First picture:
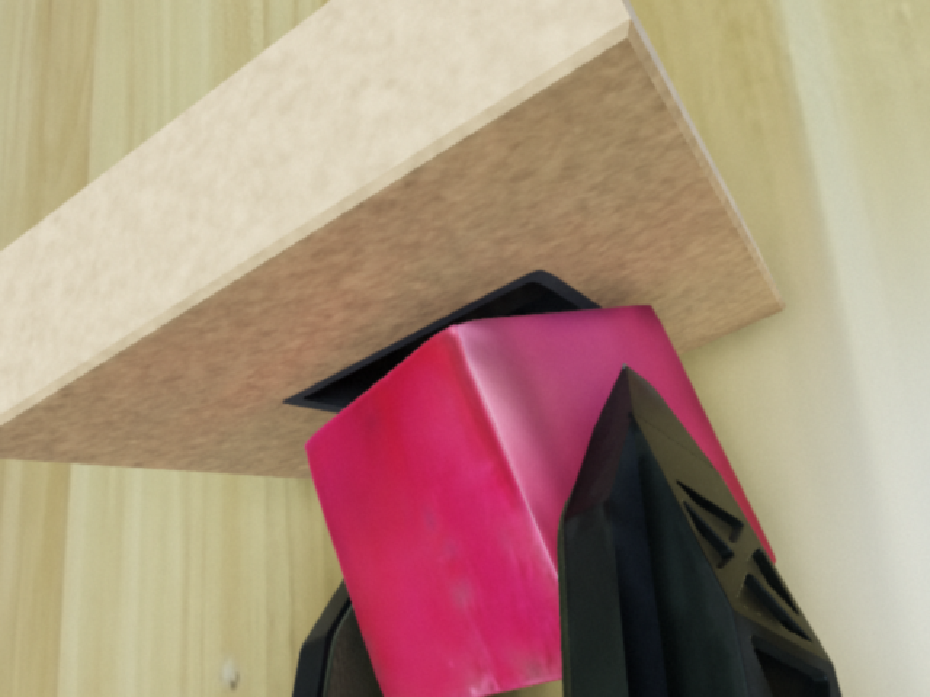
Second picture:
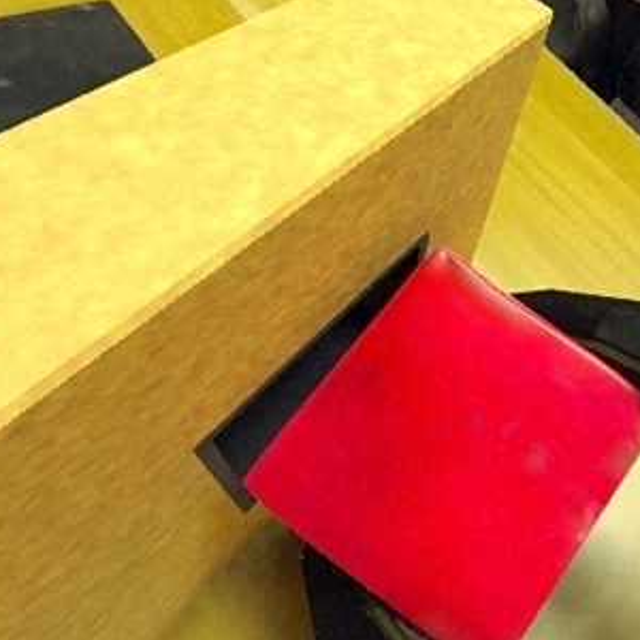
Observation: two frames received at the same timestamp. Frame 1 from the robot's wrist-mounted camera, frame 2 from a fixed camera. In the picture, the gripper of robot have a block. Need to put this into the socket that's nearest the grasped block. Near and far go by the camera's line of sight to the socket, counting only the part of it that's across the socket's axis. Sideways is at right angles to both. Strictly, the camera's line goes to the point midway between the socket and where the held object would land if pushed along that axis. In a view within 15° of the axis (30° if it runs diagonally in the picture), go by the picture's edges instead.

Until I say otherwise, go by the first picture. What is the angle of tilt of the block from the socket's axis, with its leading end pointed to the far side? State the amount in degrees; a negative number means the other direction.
-5

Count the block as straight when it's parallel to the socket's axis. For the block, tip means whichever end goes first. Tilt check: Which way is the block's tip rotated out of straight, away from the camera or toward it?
The tip is rotated 5° toward the camera.

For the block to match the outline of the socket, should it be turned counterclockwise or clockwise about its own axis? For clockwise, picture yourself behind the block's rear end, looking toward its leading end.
Clockwise

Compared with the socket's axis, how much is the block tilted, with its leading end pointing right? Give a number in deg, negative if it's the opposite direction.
-4

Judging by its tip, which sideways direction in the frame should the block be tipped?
Right

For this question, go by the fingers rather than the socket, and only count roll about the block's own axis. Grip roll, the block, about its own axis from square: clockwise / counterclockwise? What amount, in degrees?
Counterclockwise, 7 degrees

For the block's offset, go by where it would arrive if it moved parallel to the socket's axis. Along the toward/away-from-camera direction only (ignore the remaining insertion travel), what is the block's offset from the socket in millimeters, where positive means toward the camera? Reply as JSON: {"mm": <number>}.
{"mm": 10.0}

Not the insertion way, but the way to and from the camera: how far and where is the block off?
10.0 mm too close to the camera
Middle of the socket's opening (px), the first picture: x=479, y=367
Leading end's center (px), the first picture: x=476, y=372
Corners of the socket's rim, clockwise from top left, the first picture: x=301, y=398, x=536, y=277, x=631, y=340, x=442, y=427
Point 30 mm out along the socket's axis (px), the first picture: x=538, y=552
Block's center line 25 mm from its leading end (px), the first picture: x=543, y=536
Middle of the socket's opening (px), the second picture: x=334, y=377
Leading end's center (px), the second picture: x=368, y=355
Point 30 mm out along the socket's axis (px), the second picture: x=473, y=485
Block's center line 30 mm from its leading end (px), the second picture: x=515, y=468
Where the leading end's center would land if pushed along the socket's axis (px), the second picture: x=349, y=340
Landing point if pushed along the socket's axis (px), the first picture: x=469, y=347

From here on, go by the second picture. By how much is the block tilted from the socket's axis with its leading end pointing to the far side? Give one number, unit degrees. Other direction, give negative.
-7
